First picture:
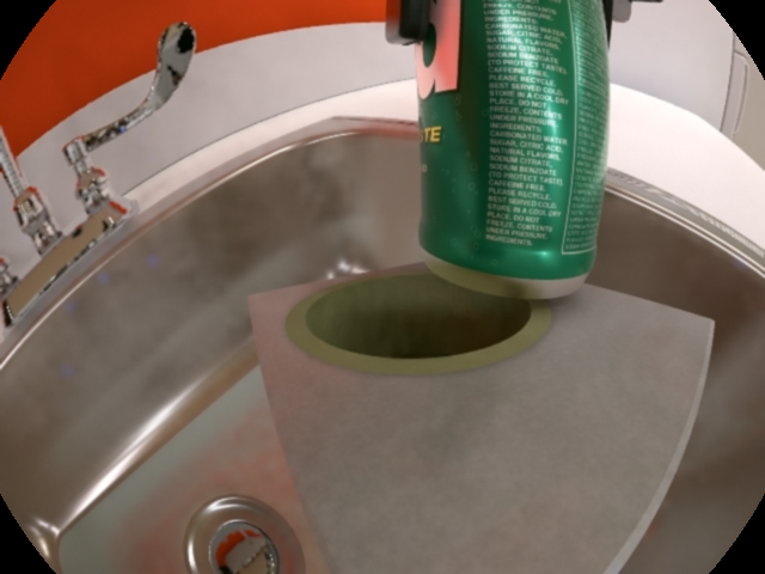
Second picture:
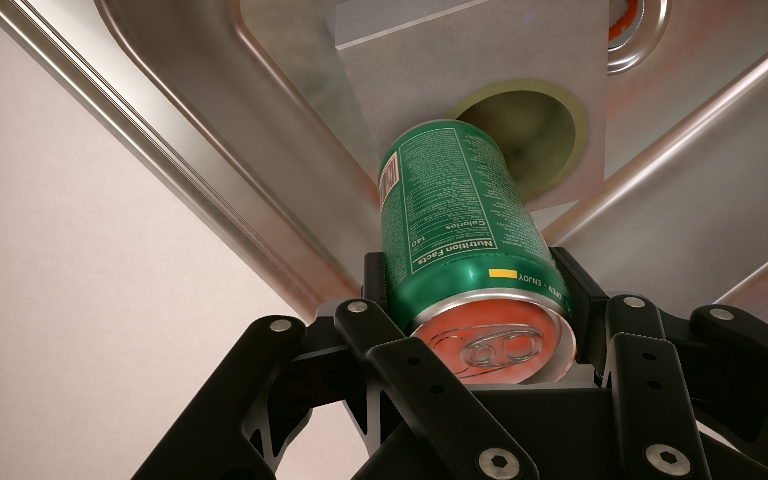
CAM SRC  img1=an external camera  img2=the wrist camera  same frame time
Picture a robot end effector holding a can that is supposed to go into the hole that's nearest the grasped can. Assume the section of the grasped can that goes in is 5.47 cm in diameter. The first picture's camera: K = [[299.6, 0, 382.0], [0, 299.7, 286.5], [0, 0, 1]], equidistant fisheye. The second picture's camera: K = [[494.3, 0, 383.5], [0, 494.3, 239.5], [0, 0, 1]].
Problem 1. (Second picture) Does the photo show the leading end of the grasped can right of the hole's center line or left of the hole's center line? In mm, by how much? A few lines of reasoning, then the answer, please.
Leading end at x=439, y=172, hole at x=506, y=151
Gap along the axis ≈ 7.2 mm
Pushed straight in, it lands at x=437, y=162
Its miss has a component of 69.4 px left
Scale that way ≈ 2.3 px/mm
Offset = 69.4 / 2.3 = 30.2 mm
=> 30.2 mm left
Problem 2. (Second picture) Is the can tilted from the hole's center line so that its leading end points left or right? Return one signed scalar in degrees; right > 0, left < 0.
-2
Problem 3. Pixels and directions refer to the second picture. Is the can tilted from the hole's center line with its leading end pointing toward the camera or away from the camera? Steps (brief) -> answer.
If it were straight, the can would be seen about 41° from end-on
It's seen about 31° from end-on
Its tail end leans 41 - 31 = 10° toward the camera, so its leading end points away from the camera
=> away
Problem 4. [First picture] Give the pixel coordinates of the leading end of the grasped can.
x=504, y=261
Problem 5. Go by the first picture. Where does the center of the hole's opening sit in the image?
x=417, y=302
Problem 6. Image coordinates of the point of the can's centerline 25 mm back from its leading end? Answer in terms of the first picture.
x=512, y=180
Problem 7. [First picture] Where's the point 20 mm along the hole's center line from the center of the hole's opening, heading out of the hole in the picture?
x=414, y=227
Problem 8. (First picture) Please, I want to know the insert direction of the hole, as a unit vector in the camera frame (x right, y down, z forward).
[0.07, 0.96, 0.28]
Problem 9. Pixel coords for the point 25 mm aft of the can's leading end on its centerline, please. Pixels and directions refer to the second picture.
x=447, y=204
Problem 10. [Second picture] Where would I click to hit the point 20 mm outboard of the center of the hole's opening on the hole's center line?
x=516, y=180
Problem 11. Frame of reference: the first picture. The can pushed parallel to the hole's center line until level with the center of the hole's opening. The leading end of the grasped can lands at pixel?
x=503, y=284
